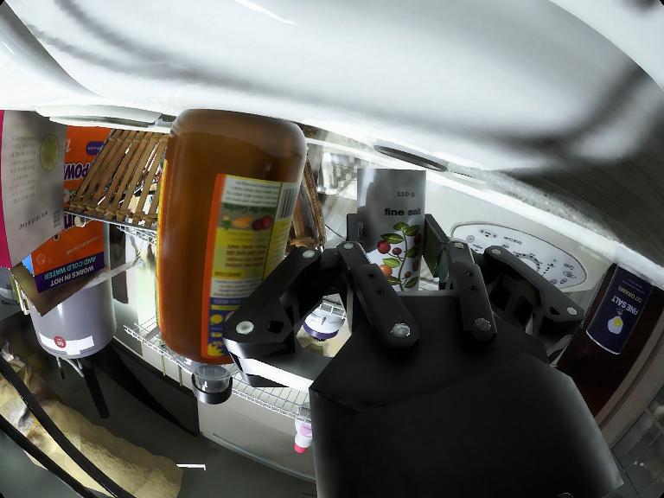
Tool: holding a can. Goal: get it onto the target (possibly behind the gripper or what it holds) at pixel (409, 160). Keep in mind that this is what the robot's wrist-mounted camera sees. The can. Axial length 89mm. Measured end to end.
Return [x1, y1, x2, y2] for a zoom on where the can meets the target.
[270, 120, 480, 330]
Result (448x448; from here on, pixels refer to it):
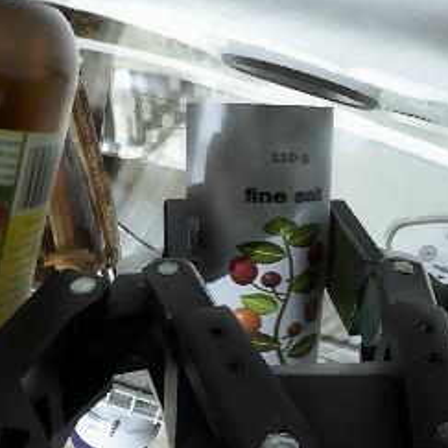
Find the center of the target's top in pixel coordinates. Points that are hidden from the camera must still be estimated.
(298, 85)
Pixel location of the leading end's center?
(260, 103)
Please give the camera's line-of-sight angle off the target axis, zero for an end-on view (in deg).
86
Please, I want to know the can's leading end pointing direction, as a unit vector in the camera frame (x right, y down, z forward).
[-0.01, -0.96, -0.28]
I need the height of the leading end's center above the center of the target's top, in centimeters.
0.69
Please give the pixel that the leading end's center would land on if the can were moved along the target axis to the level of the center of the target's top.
(267, 80)
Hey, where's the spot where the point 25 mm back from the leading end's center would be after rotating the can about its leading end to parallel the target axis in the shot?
(234, 190)
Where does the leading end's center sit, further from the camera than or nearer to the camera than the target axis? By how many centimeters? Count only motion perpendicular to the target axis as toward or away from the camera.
Can't tell exactly from this view: somewhere between 0.00 cm and 2.50 cm further. I'd look again from closer, or from another side.
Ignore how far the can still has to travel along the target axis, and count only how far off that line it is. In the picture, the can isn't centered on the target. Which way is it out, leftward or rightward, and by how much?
Leftward, 8.1 mm
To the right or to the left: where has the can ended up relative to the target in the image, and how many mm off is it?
To the left, 8.1 mm
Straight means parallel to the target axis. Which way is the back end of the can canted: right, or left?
It's canted right.
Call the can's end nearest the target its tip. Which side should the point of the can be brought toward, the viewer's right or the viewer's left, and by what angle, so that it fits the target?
The viewer's right, 16°
